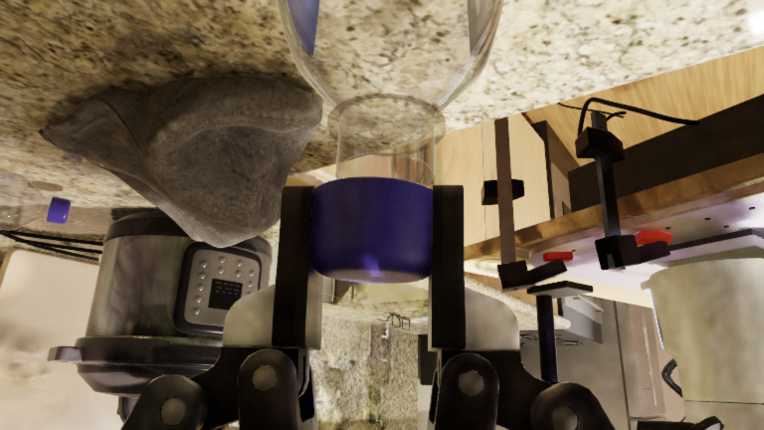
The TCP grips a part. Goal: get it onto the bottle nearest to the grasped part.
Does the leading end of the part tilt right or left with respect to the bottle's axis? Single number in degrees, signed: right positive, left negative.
0.5
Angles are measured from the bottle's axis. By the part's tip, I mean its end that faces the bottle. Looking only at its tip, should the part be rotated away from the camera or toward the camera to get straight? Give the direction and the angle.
Away from the camera, 4.2°
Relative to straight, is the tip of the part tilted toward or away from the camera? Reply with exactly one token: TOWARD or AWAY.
TOWARD
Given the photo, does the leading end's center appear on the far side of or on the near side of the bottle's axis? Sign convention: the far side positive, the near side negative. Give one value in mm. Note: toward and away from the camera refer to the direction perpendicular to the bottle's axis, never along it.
-2.5
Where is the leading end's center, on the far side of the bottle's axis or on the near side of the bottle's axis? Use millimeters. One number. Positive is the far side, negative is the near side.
-2.5
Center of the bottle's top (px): (384, 177)
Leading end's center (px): (376, 196)
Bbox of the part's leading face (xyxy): [313, 175, 439, 213]
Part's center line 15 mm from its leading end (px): (373, 256)
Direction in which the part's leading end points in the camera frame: [0.04, -0.97, 0.26]
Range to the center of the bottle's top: 13.1 cm
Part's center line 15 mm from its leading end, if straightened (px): (374, 255)
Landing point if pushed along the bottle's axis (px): (377, 173)
